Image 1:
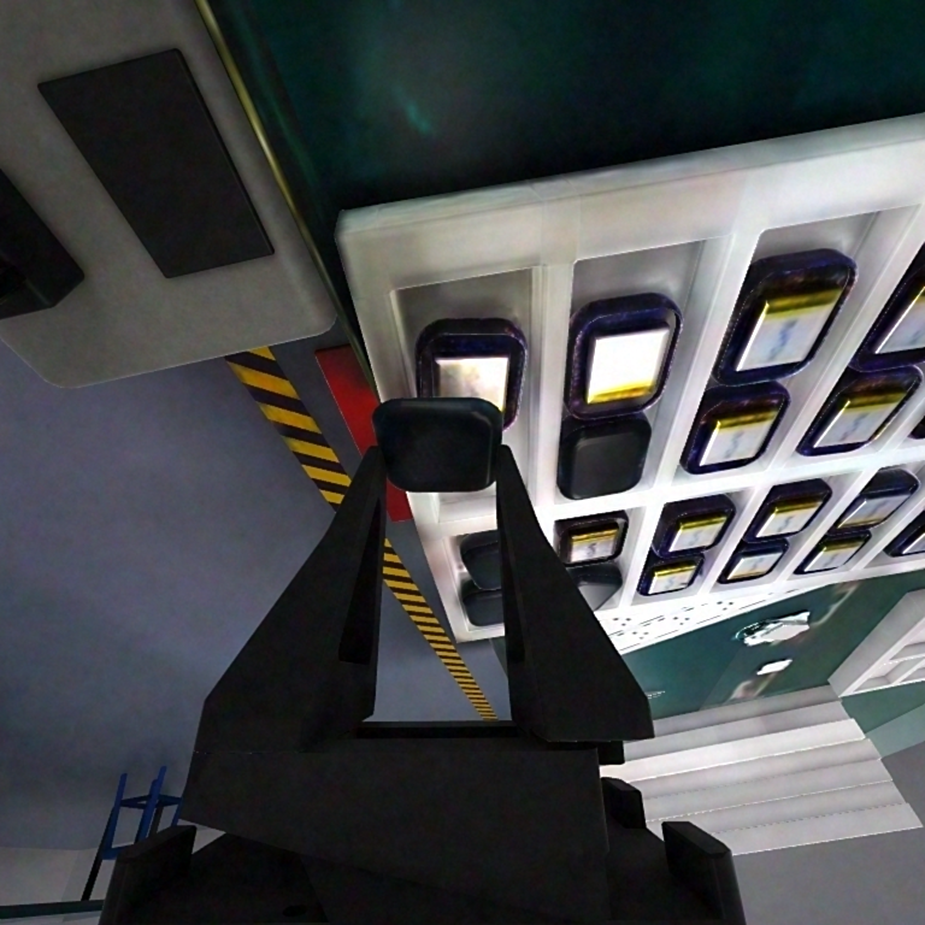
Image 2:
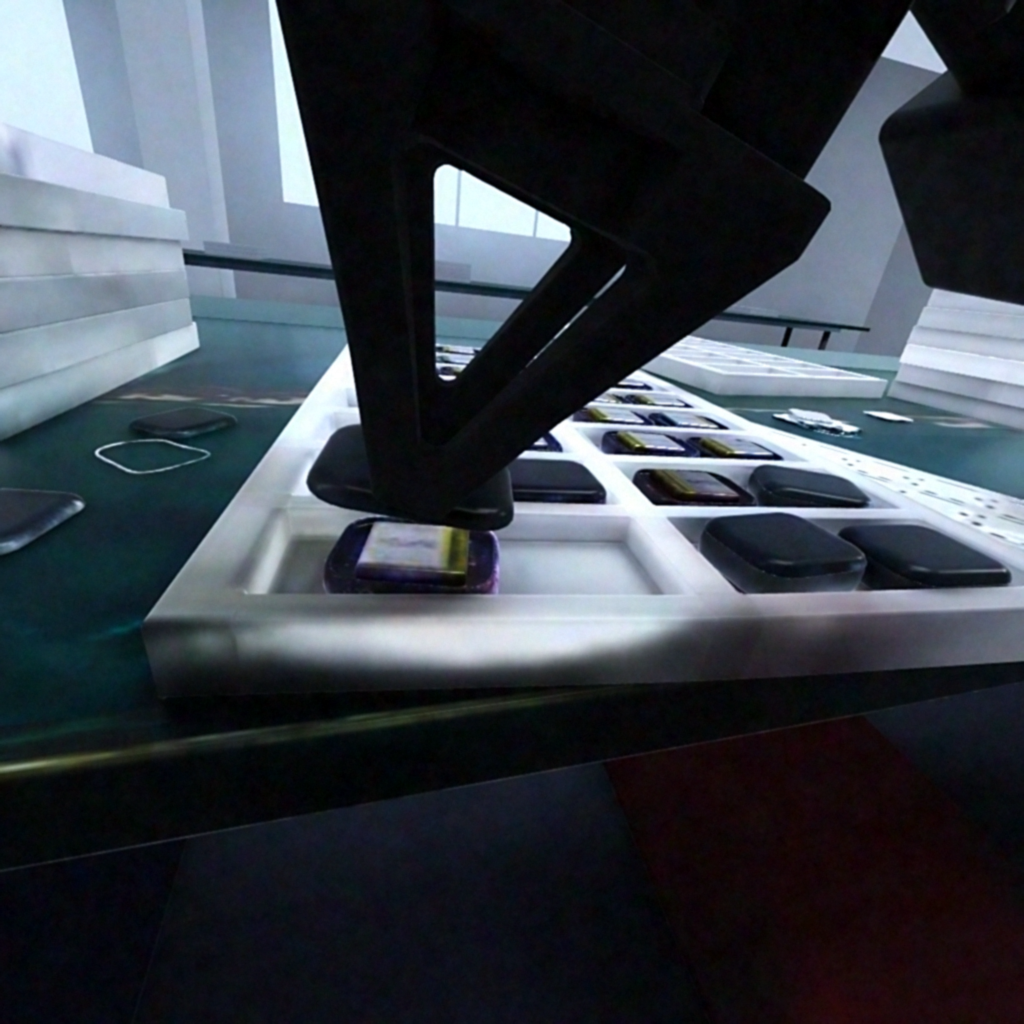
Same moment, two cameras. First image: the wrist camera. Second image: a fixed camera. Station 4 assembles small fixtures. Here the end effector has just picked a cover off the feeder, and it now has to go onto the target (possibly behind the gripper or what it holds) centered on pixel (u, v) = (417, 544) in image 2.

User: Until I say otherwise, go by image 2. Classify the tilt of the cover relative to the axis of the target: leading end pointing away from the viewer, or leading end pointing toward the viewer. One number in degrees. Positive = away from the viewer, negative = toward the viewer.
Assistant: 6.8
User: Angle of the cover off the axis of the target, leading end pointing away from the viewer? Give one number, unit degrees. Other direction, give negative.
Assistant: 6.8
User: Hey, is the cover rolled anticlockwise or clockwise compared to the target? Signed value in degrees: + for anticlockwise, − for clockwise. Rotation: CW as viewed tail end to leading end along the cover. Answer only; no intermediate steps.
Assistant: 1.7
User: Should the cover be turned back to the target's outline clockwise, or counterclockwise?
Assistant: clockwise
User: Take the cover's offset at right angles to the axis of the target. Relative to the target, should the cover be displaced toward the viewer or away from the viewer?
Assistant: Away from the viewer
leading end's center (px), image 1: (440, 448)
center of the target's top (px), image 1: (471, 392)
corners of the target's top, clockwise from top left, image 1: (431, 359), (511, 354), (504, 421), (434, 426)
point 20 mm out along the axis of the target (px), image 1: (478, 430)
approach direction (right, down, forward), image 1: [-0.11, -0.72, 0.69]
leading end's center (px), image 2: (418, 476)
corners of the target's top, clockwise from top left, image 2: (373, 519), (469, 526), (467, 572), (353, 565)
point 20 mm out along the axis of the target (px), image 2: (419, 479)
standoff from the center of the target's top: 26.1 mm
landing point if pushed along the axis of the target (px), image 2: (415, 568)
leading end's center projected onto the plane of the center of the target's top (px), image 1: (434, 397)
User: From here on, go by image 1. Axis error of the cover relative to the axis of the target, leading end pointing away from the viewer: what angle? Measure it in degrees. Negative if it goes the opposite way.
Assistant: -7.2
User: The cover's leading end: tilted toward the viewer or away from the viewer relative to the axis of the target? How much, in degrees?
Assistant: toward, 7.2°
